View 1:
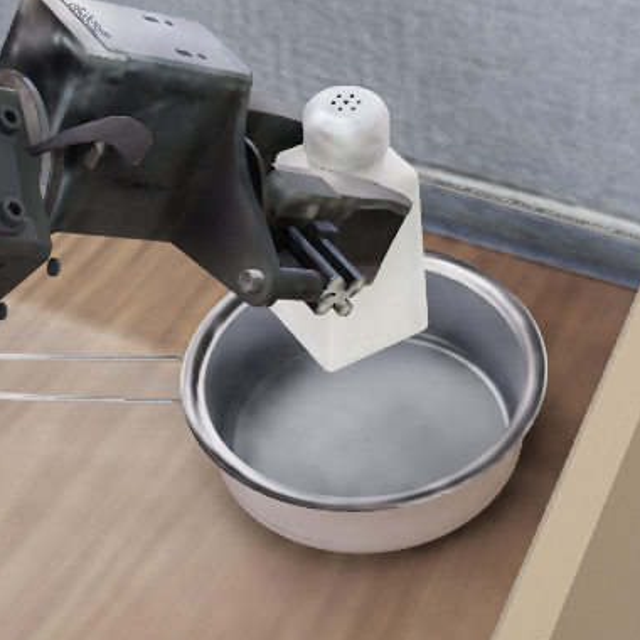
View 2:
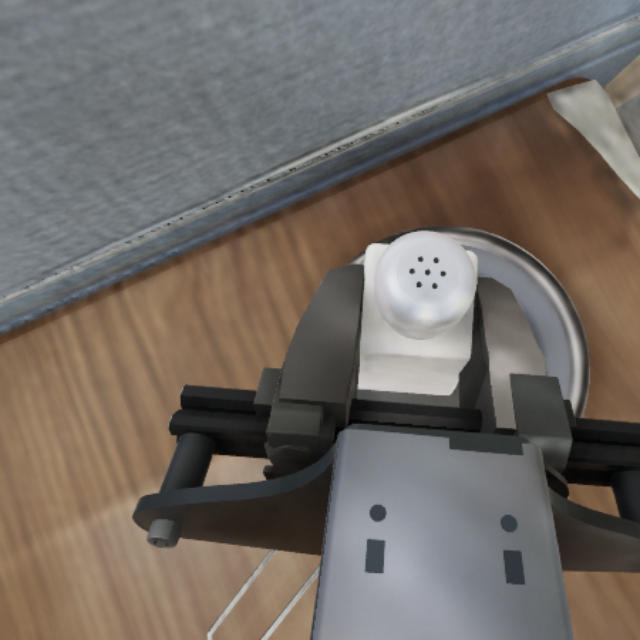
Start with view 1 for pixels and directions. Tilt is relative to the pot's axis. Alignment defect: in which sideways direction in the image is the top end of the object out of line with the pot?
Right

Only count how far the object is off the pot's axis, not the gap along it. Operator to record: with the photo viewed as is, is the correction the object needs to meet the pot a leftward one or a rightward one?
Rightward

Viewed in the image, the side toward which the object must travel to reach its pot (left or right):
Right

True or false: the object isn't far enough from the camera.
False
